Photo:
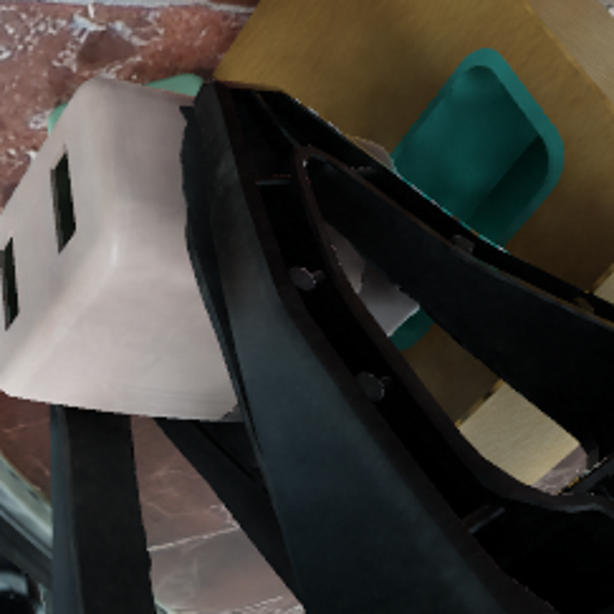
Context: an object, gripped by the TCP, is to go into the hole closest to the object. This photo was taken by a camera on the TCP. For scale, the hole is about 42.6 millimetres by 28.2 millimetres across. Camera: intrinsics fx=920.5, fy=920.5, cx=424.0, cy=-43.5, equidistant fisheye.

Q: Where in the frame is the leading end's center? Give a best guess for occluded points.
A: [414, 297]
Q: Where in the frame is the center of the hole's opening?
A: [439, 200]
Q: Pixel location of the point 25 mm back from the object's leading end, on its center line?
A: [281, 282]
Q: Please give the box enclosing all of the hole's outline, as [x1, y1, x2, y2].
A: [341, 50, 561, 348]
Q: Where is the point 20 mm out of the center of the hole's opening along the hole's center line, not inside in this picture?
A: [342, 178]
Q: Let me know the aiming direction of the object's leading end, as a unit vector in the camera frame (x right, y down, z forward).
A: [0.72, 0.32, 0.62]
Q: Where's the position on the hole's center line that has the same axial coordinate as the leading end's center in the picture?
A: [414, 195]
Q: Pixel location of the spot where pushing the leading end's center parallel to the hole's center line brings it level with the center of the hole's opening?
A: [439, 300]
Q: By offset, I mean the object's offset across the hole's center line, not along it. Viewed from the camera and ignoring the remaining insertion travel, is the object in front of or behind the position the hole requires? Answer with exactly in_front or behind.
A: in_front
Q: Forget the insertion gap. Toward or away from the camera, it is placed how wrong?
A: Too much toward the camera
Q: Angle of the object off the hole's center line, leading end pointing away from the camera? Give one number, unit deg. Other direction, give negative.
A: 1
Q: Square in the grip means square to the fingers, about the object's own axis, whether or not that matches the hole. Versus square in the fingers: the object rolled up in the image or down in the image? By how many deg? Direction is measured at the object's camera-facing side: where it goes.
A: 2 degrees down
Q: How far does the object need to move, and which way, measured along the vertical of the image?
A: 16.0 mm toward the top
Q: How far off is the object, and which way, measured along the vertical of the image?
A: 16.0 mm toward the bottom
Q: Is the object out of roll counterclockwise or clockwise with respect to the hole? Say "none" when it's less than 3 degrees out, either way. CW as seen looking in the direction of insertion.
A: clockwise
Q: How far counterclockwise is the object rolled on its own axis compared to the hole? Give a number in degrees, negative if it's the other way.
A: -7
